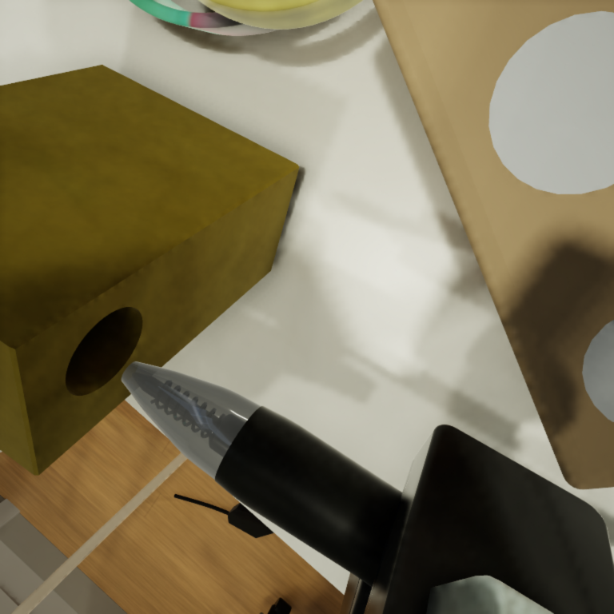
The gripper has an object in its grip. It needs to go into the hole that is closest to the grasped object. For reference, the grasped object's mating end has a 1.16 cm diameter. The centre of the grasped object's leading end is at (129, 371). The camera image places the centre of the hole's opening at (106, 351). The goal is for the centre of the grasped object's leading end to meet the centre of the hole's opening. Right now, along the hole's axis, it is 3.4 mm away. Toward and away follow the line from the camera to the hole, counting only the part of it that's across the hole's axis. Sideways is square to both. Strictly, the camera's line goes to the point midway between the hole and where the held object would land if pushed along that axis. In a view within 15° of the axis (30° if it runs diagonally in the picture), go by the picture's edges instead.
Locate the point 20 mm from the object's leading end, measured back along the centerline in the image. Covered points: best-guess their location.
(254, 452)

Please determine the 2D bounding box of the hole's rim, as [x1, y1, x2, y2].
[65, 307, 142, 395]

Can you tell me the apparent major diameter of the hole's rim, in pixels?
107

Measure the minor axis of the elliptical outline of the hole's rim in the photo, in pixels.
48

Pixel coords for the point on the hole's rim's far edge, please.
(125, 363)

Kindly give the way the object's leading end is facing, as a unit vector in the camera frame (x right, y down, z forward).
[-0.85, -0.49, 0.18]

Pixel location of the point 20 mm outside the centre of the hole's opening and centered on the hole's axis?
(231, 433)

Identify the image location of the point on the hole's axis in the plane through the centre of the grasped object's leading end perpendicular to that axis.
(126, 364)

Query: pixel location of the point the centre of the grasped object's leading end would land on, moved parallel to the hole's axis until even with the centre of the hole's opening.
(110, 358)

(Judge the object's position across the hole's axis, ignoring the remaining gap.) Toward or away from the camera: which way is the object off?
Away from the camera

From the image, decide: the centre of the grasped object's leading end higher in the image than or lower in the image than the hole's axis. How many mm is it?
1 mm lower

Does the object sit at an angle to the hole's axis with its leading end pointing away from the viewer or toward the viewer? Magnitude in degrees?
1.2° toward

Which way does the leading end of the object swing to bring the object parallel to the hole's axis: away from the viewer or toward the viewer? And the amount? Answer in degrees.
1.2° away

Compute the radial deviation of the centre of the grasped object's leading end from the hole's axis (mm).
2
